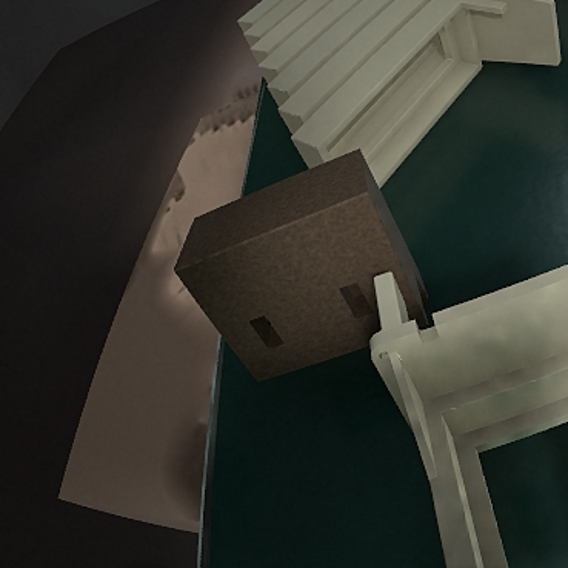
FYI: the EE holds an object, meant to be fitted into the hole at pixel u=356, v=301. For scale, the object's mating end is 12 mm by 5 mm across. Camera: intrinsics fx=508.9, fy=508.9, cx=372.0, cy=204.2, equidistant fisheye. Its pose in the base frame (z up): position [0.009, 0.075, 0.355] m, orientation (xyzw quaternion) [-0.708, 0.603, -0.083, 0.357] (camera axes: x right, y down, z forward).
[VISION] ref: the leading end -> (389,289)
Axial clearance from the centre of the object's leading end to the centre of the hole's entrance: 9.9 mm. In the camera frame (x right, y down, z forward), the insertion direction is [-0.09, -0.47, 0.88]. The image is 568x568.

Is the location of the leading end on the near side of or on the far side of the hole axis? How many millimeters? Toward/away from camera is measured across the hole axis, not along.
near side, 10.1 mm
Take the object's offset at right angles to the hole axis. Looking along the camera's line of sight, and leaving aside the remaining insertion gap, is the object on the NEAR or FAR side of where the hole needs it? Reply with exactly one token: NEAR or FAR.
NEAR
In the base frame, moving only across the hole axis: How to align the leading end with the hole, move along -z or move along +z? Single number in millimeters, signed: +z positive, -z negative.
-6.9
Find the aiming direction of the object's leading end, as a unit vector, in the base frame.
[0.84, 0.44, -0.30]
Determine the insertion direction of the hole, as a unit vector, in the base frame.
[0.83, 0.45, -0.33]
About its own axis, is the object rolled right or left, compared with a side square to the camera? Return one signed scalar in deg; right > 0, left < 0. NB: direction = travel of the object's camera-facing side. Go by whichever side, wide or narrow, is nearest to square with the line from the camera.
-10
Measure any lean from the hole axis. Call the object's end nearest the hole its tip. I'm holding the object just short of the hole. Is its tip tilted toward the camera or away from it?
Toward the camera.
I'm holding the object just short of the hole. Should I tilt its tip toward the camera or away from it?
Away from the camera.
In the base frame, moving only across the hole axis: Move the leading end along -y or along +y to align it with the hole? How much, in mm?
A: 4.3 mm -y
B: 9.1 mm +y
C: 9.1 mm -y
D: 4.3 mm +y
B
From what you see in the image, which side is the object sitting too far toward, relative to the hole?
The right
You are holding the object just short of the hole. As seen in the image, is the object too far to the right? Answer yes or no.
Yes
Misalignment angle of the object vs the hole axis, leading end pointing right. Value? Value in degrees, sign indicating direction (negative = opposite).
0
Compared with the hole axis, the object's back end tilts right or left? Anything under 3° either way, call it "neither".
neither
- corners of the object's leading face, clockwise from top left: (372,276), (391,270), (405,302), (387,308)
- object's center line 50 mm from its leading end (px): (420,452)
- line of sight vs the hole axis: 39°
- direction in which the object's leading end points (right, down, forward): [-0.09, -0.50, 0.86]
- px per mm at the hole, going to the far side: 2.7
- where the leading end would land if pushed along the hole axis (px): (385,268)
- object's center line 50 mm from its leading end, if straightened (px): (421,447)
